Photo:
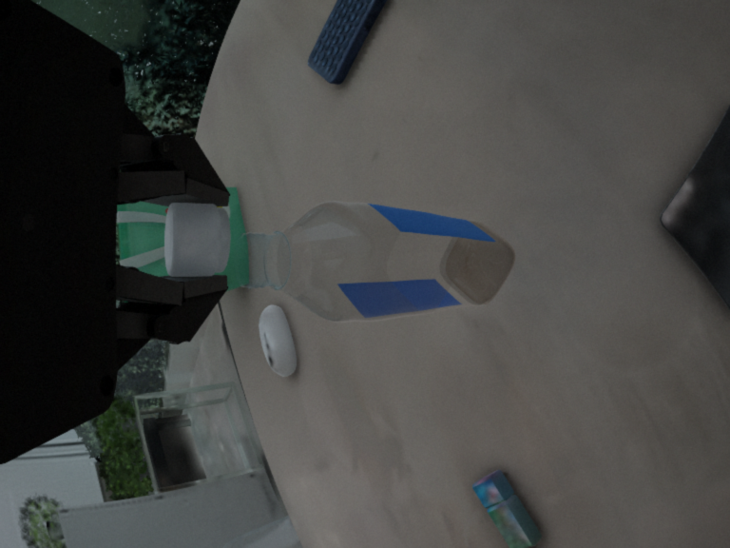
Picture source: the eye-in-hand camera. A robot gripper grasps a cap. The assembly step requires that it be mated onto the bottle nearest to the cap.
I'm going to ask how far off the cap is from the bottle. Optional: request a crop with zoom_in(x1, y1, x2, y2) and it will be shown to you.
zoom_in(110, 140, 300, 330)
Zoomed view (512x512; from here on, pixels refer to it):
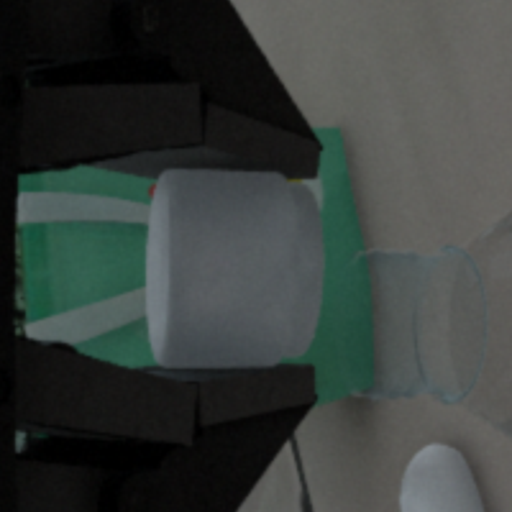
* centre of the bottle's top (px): [366, 324]
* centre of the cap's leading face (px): [298, 269]
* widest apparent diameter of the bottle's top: 152 px
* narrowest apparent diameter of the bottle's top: 54 px
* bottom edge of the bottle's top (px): [365, 401]
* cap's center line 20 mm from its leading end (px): [183, 268]
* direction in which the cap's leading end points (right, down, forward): [0.78, -0.02, 0.63]
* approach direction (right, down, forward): [0.76, -0.02, 0.64]
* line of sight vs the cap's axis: 74°
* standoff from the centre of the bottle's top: 13 mm
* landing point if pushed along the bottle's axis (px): [371, 271]
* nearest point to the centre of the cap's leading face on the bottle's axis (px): [294, 324]
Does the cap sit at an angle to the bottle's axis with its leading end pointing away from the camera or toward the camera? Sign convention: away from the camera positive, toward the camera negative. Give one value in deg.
-1
